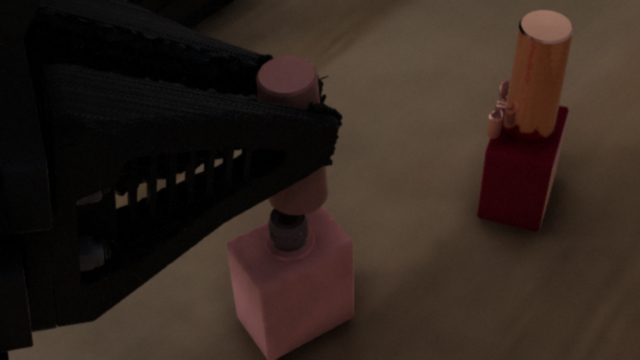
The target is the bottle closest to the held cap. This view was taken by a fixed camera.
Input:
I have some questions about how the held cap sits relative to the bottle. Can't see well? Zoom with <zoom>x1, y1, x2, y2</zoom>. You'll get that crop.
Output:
<zoom>240, 140, 350, 250</zoom>
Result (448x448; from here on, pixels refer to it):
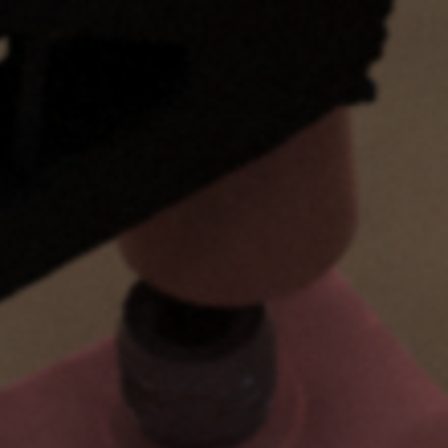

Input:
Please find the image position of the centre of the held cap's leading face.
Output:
x=235, y=212

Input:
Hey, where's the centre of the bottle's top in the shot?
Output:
x=193, y=310

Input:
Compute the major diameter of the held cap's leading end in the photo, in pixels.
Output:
248 px

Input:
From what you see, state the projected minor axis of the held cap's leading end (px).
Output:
182 px

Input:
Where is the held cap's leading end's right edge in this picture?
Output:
x=359, y=202

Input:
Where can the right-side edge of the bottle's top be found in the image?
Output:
x=267, y=304

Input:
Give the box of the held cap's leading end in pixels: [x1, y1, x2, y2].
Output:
[111, 122, 359, 306]

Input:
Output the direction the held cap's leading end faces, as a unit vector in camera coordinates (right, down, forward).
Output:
[0.05, 0.68, 0.73]

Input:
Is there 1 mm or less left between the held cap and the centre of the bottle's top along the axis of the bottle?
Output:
no

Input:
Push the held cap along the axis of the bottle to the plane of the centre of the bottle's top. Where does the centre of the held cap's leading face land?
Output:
x=239, y=270

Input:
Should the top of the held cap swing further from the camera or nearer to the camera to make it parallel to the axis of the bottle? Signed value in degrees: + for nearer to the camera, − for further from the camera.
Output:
-1

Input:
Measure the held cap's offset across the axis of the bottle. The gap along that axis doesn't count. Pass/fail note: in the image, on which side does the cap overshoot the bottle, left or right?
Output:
Right

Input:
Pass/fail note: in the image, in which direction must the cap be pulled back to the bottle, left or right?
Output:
Left

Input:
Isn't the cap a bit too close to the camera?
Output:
No

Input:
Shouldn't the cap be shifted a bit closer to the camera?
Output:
Yes
